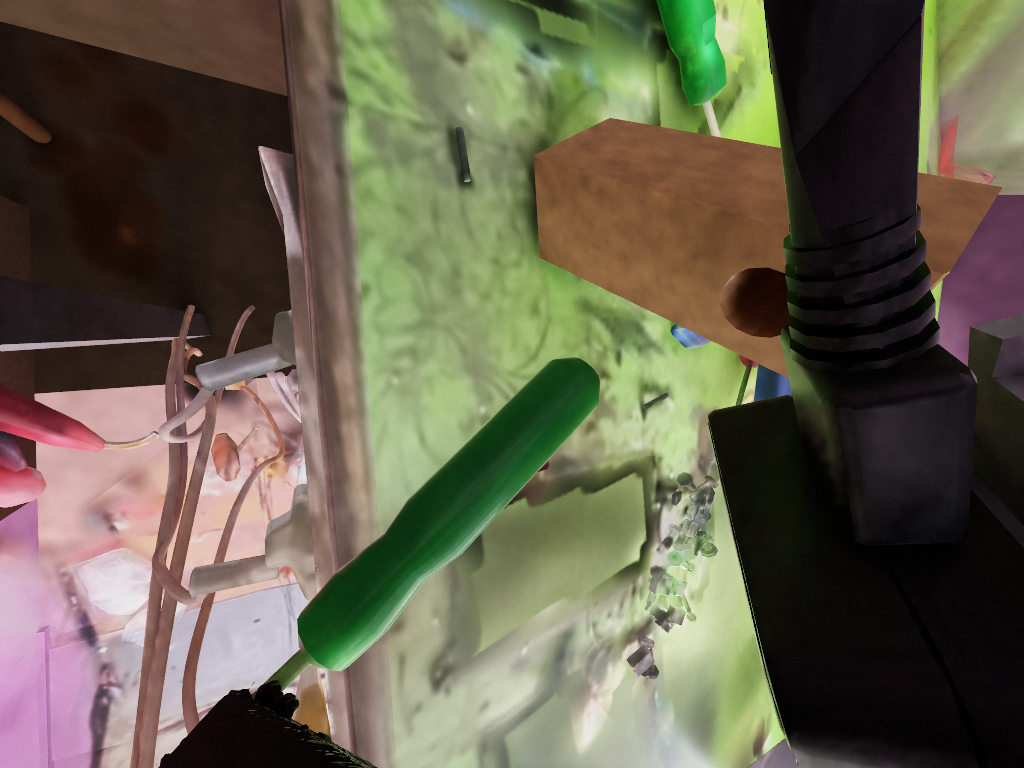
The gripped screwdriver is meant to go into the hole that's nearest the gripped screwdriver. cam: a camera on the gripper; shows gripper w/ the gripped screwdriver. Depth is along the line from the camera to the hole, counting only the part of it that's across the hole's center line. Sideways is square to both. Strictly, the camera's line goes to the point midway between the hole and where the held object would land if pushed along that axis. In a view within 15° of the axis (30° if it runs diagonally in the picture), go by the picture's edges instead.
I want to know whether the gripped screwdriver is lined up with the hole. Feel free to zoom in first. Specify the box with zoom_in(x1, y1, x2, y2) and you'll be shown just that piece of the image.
zoom_in(470, 130, 990, 650)
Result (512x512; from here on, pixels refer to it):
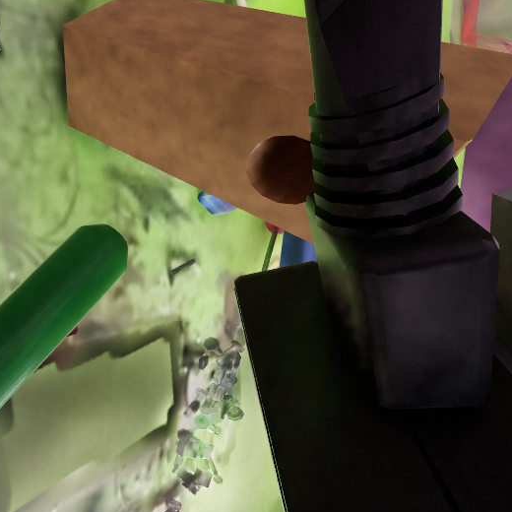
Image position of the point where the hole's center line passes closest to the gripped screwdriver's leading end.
(202, 257)
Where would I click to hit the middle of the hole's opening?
(285, 171)
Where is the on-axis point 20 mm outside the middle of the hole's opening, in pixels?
(241, 216)
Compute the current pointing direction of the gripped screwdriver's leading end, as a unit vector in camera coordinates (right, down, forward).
[0.70, -0.66, 0.28]
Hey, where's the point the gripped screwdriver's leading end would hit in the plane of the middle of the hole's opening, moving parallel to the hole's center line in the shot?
(190, 171)
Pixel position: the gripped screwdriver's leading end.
(112, 238)
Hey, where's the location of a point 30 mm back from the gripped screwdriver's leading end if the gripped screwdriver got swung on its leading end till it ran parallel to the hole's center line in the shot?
(28, 311)
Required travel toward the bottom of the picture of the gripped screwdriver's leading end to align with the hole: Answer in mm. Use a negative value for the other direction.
17
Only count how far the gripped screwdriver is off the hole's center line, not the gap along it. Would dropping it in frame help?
Yes
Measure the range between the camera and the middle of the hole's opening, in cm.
10.5 cm
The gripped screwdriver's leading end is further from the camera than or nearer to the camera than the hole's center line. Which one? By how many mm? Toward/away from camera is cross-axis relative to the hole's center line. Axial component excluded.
Further, 19 mm
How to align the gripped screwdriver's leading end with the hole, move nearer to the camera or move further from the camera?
Nearer
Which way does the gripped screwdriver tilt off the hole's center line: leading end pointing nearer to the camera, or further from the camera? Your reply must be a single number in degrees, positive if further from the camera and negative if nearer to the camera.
-5.6
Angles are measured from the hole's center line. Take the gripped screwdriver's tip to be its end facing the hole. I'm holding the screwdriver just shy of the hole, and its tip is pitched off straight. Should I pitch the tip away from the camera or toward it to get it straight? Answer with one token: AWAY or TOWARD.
AWAY
